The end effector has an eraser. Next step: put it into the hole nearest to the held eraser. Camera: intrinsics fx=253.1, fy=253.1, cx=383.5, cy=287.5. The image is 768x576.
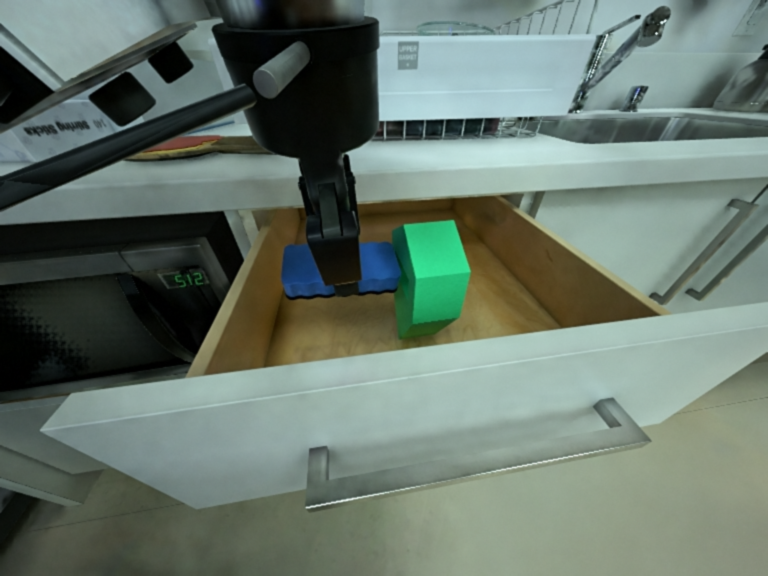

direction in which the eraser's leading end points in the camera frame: [0.98, -0.07, 0.21]
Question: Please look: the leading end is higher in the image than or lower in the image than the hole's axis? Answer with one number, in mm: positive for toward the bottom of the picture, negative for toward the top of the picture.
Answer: -8
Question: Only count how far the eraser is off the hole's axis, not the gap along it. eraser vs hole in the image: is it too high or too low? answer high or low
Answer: high
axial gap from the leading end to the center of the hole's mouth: 3 mm
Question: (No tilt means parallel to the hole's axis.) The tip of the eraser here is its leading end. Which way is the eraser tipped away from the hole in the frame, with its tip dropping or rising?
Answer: dropping
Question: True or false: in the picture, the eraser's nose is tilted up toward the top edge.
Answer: False
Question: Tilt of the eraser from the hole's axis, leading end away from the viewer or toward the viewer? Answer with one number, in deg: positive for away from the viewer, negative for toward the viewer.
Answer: 4
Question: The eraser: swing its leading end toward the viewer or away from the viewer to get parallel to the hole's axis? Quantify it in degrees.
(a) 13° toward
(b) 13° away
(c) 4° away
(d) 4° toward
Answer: d
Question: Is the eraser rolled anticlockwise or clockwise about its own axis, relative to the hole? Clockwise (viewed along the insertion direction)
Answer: clockwise
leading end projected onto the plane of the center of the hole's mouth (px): (398, 265)
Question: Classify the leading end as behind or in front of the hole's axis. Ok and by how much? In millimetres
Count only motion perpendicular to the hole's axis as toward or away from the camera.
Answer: Can't tell exactly from this view: somewhere between 3 mm behind and 22 mm behind. A closer look or another angle would help.
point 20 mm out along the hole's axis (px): (381, 276)
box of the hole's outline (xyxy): [394, 249, 408, 300]
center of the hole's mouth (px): (401, 273)
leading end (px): (395, 266)
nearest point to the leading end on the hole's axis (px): (397, 274)
